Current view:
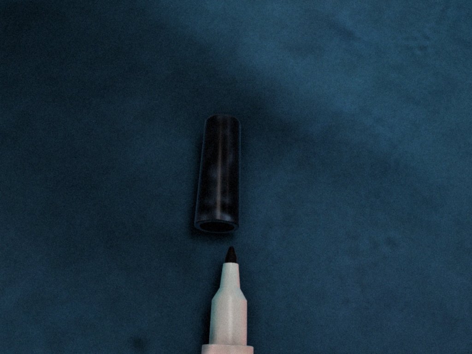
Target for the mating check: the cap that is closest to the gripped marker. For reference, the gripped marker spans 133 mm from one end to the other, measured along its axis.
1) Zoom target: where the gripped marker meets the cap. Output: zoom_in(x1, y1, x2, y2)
zoom_in(160, 214, 300, 354)
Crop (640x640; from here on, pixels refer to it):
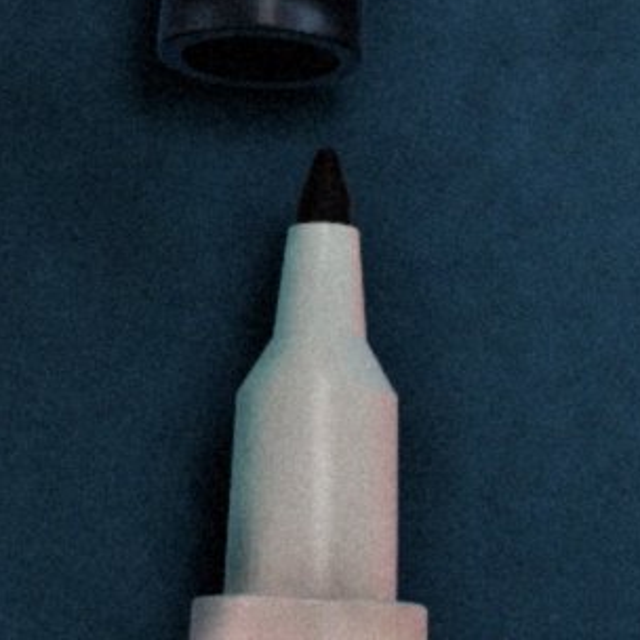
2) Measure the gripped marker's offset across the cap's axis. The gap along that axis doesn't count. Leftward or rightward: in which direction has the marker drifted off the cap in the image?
Rightward
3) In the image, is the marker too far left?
No
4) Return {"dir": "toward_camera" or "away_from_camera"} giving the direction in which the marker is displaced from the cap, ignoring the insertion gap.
{"dir": "toward_camera"}
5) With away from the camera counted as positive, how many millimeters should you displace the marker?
4 mm
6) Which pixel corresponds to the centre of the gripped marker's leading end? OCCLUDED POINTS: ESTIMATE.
(326, 151)
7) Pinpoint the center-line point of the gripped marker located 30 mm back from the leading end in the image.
(311, 572)
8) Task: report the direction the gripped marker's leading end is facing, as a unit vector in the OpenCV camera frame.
[0.03, -0.92, 0.39]
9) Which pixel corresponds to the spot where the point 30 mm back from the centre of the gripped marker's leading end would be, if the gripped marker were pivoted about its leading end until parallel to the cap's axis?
(308, 572)
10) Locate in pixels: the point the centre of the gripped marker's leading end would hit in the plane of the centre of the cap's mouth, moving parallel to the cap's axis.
(330, 48)
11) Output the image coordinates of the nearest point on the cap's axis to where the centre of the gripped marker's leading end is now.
(254, 161)
